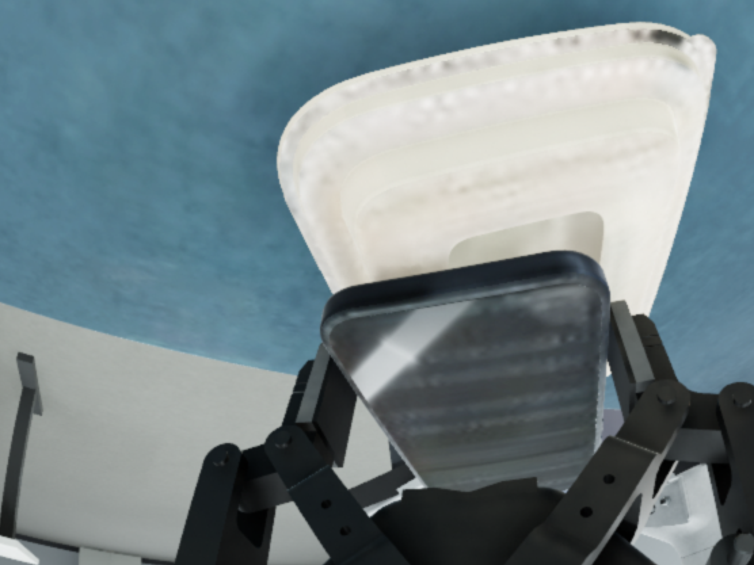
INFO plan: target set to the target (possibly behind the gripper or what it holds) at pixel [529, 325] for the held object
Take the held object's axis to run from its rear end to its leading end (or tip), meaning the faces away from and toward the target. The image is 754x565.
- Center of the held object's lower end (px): (493, 411)
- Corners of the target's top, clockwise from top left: (349, 212), (682, 140), (616, 378), (441, 420)
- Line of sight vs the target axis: 62°
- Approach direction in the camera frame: [-0.16, -0.73, 0.66]
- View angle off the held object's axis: 62°
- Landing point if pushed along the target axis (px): (485, 373)
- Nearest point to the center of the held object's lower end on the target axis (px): (542, 367)
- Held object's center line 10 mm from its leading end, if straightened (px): (498, 434)
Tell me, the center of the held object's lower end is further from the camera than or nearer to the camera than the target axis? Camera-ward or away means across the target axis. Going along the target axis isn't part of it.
Further
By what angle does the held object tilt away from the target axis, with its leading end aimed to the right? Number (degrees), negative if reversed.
7
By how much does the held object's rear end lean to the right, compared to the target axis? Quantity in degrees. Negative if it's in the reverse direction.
-7
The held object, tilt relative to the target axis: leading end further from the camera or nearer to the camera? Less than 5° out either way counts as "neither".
Further
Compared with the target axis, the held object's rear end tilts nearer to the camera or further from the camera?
Nearer
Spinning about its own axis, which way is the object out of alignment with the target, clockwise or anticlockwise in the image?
It's out anticlockwise.
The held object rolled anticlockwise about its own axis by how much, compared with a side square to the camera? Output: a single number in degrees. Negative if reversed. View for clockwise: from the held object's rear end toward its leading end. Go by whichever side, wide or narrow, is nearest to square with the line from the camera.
5
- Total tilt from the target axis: 10°
